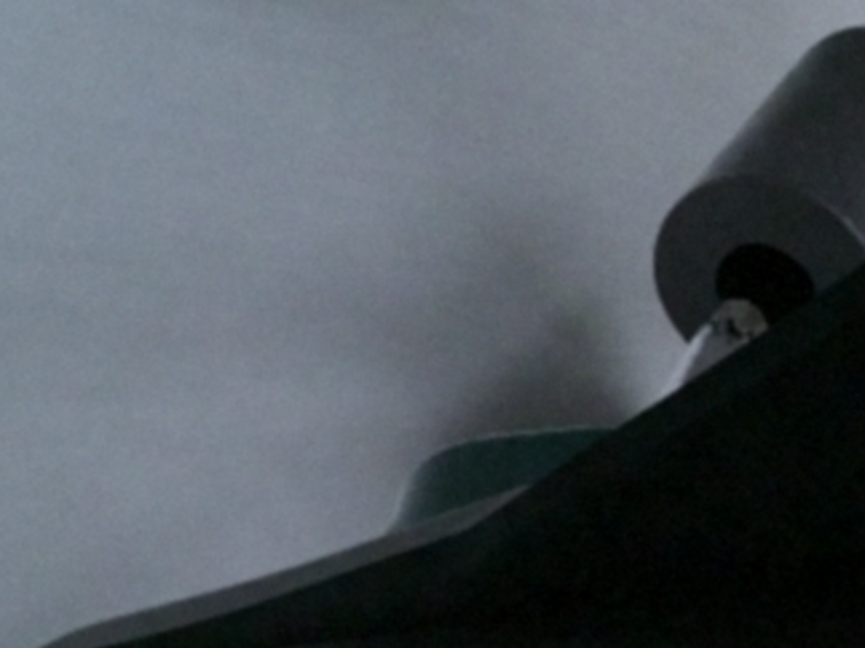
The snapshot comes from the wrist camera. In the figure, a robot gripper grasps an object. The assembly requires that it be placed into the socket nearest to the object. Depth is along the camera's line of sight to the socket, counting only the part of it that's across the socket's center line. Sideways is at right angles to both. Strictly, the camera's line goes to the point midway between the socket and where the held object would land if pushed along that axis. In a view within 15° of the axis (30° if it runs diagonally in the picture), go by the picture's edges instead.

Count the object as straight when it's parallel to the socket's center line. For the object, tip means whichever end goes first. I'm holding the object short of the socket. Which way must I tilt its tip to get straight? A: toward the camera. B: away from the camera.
A
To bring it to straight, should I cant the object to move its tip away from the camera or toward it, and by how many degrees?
Tip toward the camera, 7°
